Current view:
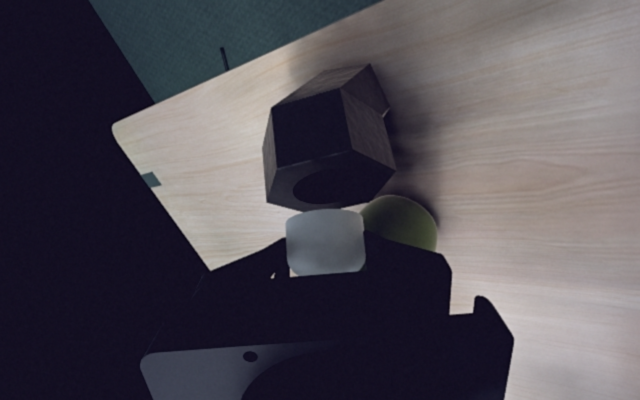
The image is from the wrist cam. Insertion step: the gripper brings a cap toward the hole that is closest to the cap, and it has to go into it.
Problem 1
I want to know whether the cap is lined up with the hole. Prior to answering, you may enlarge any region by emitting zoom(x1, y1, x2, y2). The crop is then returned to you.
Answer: zoom(220, 90, 420, 290)
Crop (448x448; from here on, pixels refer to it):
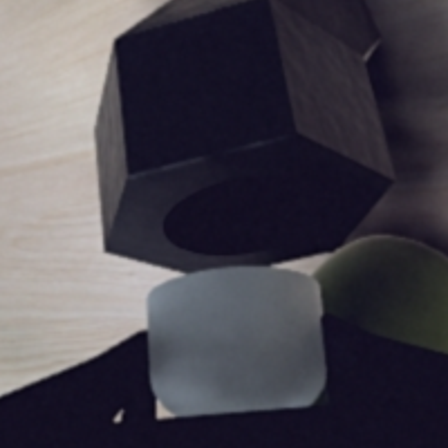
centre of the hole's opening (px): (245, 219)
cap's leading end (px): (233, 294)
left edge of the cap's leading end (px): (147, 301)
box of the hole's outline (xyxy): [163, 177, 327, 255]
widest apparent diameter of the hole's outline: 166 px
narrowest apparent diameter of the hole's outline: 74 px
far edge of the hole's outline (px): (250, 253)
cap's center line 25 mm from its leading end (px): (239, 394)
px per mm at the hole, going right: 3.7
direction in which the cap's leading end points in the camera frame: [-0.06, -0.93, 0.36]
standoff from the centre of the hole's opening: 2.4 cm
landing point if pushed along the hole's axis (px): (220, 210)
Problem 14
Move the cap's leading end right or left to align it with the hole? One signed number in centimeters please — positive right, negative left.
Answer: 0.6
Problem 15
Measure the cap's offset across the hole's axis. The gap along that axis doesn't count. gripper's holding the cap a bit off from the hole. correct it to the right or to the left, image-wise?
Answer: to the right
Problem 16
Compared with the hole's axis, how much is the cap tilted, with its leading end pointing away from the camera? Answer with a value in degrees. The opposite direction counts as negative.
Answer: -4
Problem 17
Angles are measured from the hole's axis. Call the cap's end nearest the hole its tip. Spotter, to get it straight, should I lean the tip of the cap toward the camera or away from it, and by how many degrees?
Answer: Away from the camera, 4°
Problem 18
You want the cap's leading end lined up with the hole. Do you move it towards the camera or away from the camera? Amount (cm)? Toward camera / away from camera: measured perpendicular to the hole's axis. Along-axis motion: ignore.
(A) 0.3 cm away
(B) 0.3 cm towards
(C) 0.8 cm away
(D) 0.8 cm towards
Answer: C
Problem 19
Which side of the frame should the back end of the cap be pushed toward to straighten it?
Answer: Right
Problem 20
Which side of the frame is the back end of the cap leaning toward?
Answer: Left
